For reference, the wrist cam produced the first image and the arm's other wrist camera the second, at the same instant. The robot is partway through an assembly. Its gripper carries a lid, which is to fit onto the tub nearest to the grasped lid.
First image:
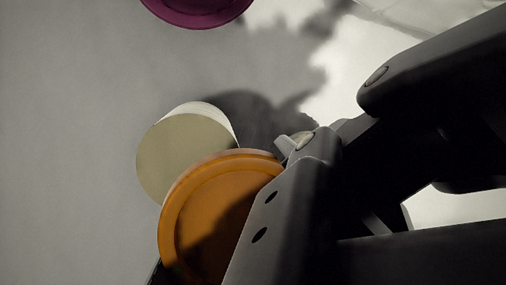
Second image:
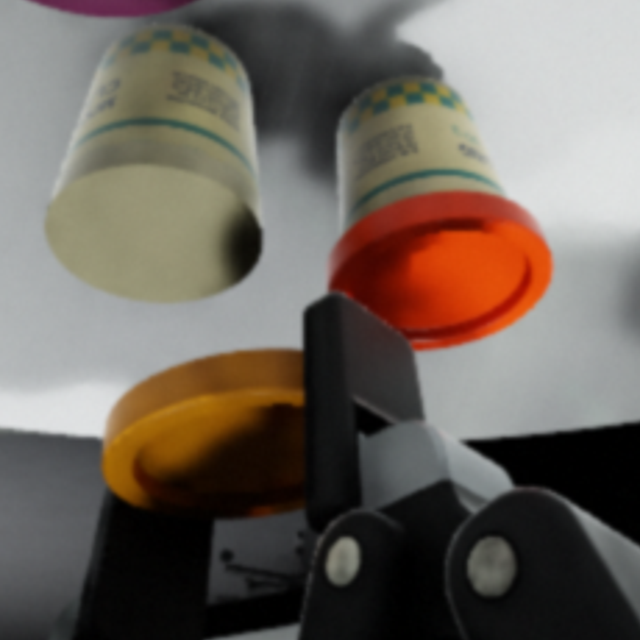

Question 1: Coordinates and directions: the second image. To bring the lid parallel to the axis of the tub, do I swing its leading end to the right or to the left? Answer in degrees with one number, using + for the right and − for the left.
4
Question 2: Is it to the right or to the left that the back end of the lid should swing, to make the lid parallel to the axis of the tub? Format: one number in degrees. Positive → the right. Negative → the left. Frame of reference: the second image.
-4
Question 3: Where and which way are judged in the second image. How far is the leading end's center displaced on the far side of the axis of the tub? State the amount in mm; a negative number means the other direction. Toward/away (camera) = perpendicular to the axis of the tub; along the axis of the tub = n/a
5
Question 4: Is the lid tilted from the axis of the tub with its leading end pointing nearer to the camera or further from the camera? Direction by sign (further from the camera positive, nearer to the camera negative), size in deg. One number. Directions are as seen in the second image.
2
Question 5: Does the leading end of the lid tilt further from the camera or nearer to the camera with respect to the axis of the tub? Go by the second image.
further
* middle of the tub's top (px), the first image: (189, 165)
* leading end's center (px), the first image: (241, 225)
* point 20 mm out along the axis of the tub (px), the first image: (184, 183)
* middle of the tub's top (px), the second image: (157, 242)
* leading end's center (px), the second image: (254, 427)
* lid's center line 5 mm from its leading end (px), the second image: (256, 453)
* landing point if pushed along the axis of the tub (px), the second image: (253, 262)
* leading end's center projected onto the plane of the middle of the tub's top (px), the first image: (236, 182)
